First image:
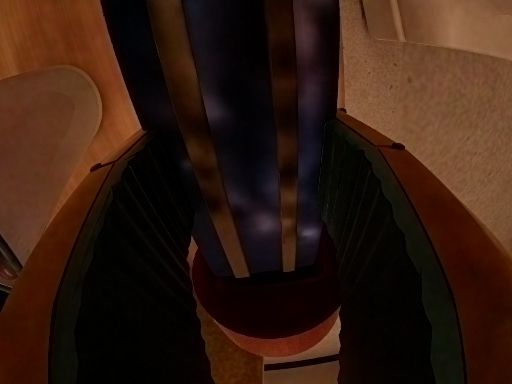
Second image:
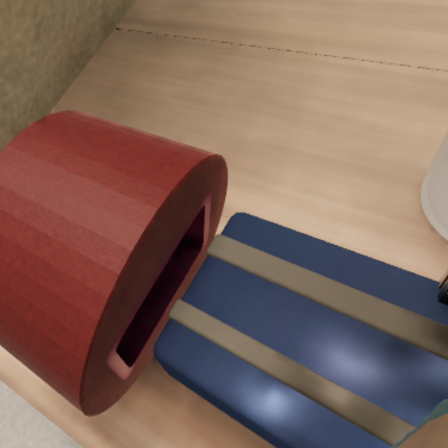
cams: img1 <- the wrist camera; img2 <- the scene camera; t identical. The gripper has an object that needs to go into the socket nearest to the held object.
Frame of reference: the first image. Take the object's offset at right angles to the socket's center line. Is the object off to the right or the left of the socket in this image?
The left
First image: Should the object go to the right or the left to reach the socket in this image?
The right
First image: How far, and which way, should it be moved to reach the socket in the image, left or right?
4.4 mm right
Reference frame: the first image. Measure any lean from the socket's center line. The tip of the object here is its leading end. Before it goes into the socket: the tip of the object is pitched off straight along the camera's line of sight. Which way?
Away from the lens
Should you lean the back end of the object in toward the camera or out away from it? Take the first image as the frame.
away
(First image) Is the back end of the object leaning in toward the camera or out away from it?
toward
